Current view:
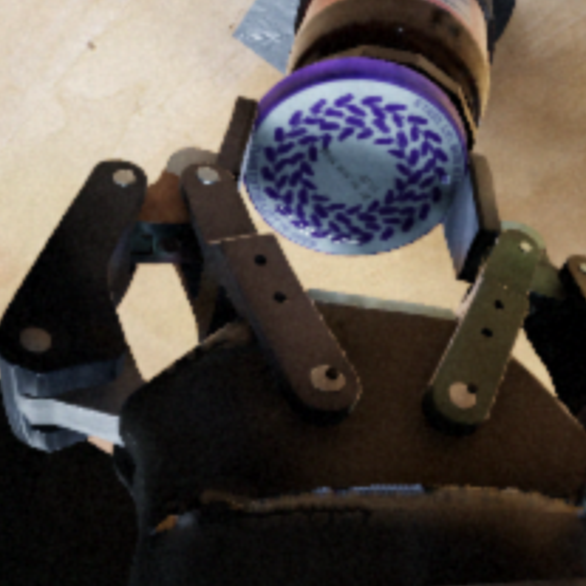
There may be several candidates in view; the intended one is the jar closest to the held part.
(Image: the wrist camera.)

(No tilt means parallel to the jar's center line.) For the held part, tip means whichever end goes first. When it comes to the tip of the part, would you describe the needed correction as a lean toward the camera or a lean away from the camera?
Toward
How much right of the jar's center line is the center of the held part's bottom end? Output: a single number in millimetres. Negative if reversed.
-5.5
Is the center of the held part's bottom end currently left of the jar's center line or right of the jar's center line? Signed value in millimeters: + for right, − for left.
-5.5
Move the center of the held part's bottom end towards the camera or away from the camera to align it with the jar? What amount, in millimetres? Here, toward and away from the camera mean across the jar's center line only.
towards, 1.0 mm
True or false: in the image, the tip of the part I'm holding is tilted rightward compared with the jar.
False
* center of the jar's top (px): (376, 142)
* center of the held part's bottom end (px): (354, 157)
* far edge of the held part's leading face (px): (338, 239)
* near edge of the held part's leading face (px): (373, 57)
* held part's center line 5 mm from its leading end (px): (354, 167)
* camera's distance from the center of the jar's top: 20.0 cm
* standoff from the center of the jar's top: 8.0 mm
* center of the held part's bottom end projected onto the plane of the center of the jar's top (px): (357, 141)
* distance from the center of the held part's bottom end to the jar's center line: 5.6 mm
